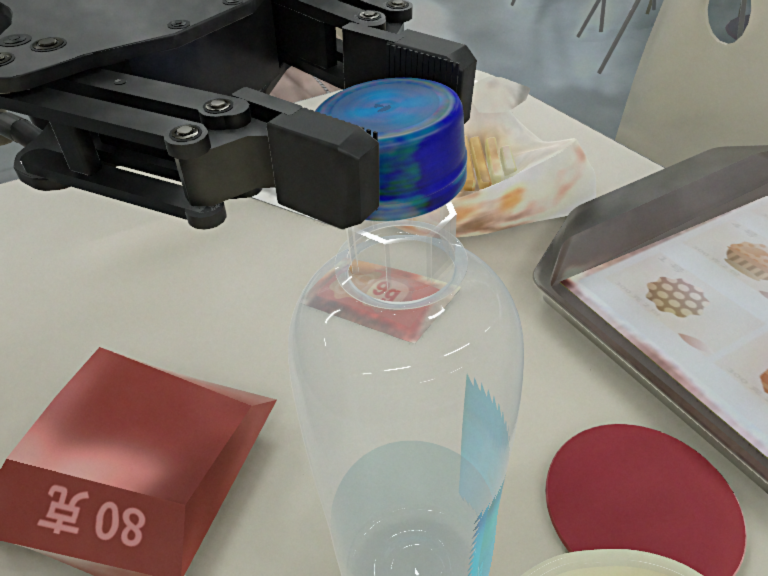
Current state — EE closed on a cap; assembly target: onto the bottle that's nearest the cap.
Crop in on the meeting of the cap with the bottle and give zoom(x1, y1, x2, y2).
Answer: zoom(300, 70, 510, 280)
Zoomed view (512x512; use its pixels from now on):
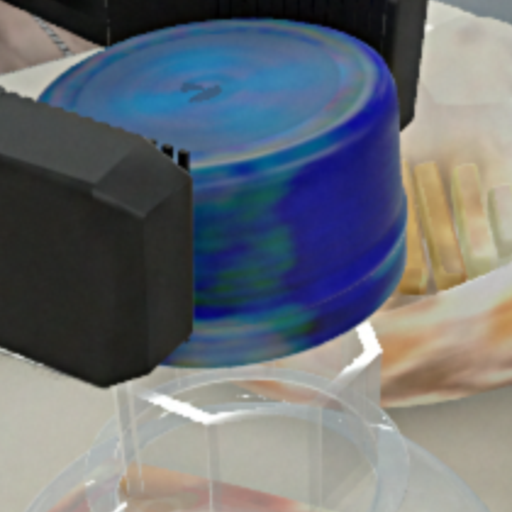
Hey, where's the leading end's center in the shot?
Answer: (230,269)
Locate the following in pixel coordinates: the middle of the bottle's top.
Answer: (240,338)
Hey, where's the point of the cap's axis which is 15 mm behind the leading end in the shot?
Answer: (210,112)
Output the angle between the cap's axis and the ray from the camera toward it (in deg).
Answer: 59 degrees
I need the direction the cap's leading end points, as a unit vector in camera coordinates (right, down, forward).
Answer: [0.12, 0.74, 0.66]
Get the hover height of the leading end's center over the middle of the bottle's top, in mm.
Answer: 7.5 mm
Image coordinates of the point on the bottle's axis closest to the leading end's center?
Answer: (236,268)
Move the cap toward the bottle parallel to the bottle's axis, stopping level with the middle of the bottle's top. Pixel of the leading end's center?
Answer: (233,338)
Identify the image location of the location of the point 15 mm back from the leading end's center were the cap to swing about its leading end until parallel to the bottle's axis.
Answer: (222,113)
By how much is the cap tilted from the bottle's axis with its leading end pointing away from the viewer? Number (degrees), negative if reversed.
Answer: -1
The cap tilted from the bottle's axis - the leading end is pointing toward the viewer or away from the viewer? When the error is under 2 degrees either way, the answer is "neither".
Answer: neither
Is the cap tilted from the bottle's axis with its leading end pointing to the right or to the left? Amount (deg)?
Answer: Right, 4 degrees
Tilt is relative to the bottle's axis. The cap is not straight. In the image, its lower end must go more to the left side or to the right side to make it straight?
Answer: left
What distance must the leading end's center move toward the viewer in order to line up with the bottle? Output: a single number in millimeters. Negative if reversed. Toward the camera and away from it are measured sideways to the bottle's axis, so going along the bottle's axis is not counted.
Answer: 0.0
